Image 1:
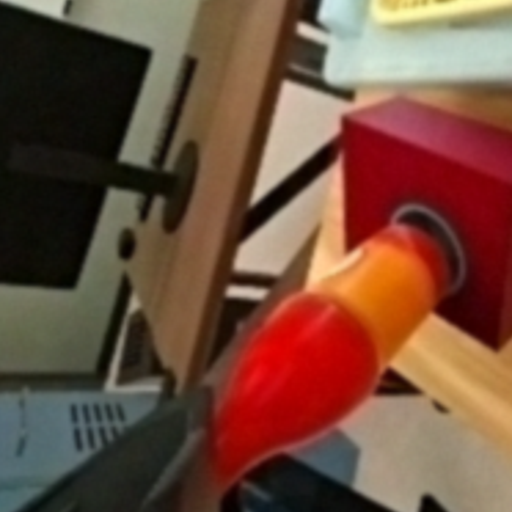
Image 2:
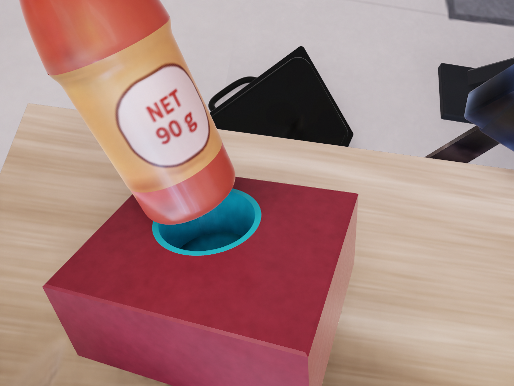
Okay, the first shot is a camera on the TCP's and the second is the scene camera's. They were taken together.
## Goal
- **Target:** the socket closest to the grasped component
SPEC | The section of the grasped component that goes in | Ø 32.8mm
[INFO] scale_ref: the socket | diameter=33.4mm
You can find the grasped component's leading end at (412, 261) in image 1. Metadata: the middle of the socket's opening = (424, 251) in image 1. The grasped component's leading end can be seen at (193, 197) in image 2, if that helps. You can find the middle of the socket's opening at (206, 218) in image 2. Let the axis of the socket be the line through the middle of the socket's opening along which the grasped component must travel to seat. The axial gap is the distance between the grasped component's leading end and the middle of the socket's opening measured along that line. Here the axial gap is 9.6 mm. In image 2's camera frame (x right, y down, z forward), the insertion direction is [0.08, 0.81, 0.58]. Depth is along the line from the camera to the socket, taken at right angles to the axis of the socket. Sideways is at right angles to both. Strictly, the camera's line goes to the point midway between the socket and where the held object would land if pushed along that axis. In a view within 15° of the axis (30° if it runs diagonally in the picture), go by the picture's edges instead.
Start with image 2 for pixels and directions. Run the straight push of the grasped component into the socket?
No. Swing the grasped component's rear end 15° right and 4° toward the camera, pivoting on its leading end. Shift the grasped component 0.0029 m right. Then push it straight in.
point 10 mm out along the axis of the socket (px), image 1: (406, 262)
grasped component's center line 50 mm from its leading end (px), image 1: (331, 343)
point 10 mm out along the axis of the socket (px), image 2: (202, 194)
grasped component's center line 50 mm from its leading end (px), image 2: (116, 55)
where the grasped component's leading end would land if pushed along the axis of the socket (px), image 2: (198, 219)
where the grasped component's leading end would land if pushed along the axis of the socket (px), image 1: (430, 250)
